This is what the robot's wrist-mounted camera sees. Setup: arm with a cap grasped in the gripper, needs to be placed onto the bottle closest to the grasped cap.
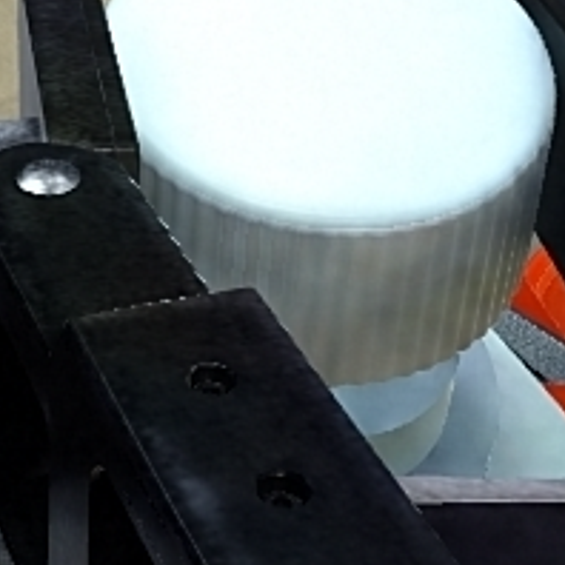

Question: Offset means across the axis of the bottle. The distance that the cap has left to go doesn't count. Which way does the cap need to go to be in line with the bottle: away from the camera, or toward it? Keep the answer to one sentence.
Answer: It needs to go away from the camera.
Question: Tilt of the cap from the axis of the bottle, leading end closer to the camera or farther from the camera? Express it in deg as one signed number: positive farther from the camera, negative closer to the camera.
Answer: -4
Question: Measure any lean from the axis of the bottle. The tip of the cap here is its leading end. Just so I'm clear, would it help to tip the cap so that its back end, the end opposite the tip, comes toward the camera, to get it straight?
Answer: Yes
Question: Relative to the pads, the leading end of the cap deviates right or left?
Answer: right
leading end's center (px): (305, 207)
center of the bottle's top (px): (324, 315)
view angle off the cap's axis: 42°
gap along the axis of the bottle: 23 mm
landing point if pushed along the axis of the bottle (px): (288, 343)
